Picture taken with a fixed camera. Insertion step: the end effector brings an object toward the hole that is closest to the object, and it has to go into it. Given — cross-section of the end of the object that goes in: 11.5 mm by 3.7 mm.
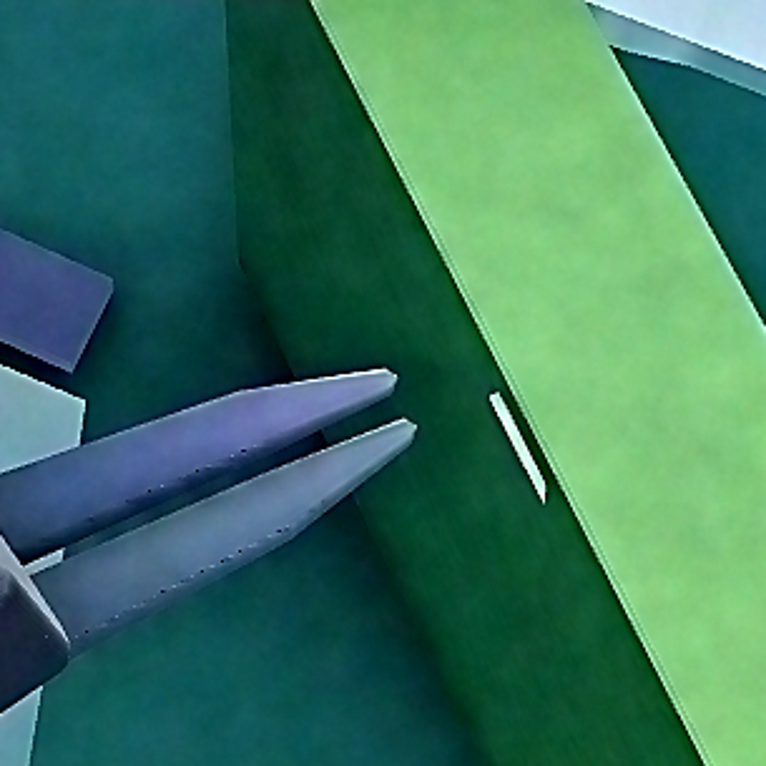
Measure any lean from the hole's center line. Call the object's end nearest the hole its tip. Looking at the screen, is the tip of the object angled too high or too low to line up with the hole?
Too high

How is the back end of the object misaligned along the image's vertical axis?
Tilted down

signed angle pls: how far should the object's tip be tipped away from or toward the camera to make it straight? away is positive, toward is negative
+3.4°

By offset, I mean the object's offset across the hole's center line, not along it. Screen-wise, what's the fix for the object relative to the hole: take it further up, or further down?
Take it further down on the screen.

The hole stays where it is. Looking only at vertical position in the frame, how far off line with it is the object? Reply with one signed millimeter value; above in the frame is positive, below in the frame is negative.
+7.2 mm
